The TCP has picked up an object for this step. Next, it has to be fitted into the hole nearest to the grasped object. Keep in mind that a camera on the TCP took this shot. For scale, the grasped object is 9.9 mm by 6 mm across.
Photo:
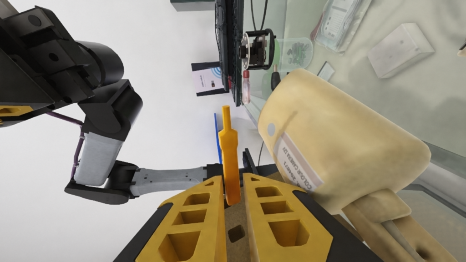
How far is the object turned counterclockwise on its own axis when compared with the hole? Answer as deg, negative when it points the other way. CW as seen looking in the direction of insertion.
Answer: -7
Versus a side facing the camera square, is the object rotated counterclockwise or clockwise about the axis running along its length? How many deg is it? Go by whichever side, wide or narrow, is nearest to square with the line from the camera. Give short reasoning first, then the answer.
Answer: Across its leading end, its midline runs from [227, 203] to [239, 198]
Square to the camera, that would run from [226, 201] to [240, 200]
So it's rolled about 13° counterclockwise
=> Counterclockwise, 13°
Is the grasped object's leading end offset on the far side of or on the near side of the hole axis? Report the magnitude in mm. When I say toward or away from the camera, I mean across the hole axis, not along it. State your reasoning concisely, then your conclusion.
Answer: Leading end at [233, 200], hole at [236, 233]
Gap along the axis ≈ 34.5 mm
Pushed straight in, it lands at [235, 224]
Its miss has a component of 8.9 px to the far side
Scale that way ≈ 1.39 px/mm
Offset = 8.9 / 1.39 = 6.4 mm
=> Far side, 6.4 mm
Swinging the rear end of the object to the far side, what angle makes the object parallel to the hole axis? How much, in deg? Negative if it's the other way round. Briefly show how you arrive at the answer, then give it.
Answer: Leading end at [233, 200]
50 mm back along its center line: [228, 141]
If it were straight, that would be at [228, 144]
The difference has a component of 3.3 px to the far side
At about 1.21 px/mm, that's 3.3 / 1.21 = 2.7 mm
Its rear end leans asin(2.7 / 50) = 3° that way, so its leading end points to the near side
=> -3
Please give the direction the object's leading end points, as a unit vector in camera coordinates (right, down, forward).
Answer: [0.06, 0.86, 0.50]
